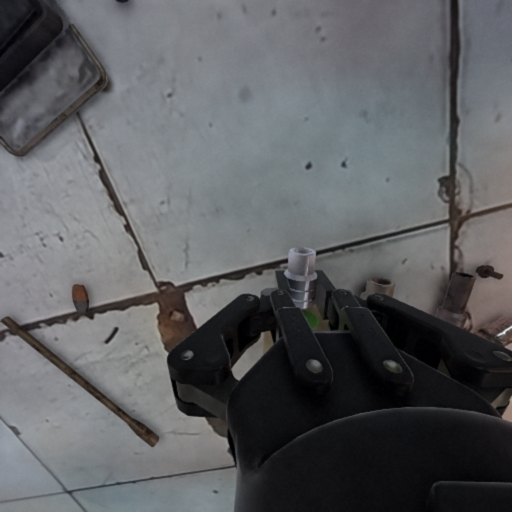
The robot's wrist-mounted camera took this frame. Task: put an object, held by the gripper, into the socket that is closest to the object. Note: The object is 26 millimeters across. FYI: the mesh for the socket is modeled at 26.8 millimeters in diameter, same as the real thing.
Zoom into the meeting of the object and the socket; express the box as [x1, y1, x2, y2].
[260, 250, 380, 370]
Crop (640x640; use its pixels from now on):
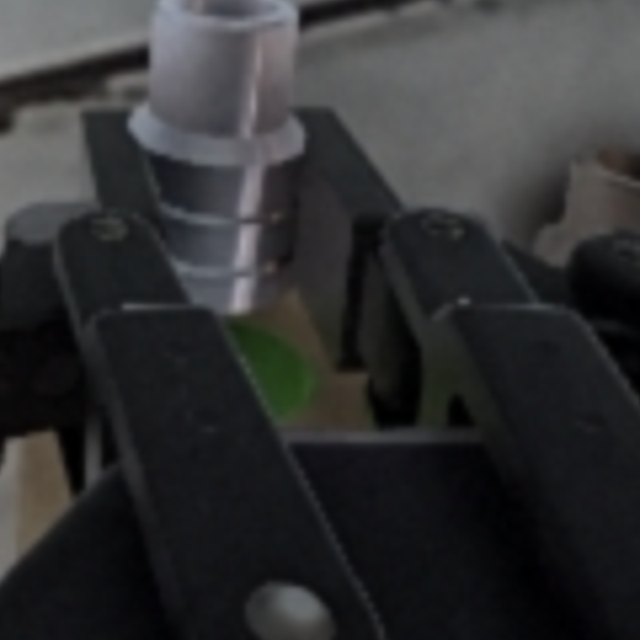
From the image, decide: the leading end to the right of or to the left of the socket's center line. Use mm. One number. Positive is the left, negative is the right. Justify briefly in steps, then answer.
Leading end at [206, 269], socket at [224, 367]
Gap along the axis ≈ 19.4 mm
Pushed straight in, it lands at [197, 378]
Its miss has a component of 25.5 px to the left
Scale that way ≈ 6.47 px/mm
Offset = 25.5 / 6.47 = 3.9 mm
So: 3.9
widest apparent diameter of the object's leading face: 175 px
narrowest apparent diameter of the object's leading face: 86 px
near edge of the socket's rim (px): [221, 419]
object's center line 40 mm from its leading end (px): [224, 19]
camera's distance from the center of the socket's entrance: 18.7 cm
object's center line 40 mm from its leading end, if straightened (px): [225, 18]
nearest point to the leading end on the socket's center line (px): [233, 259]
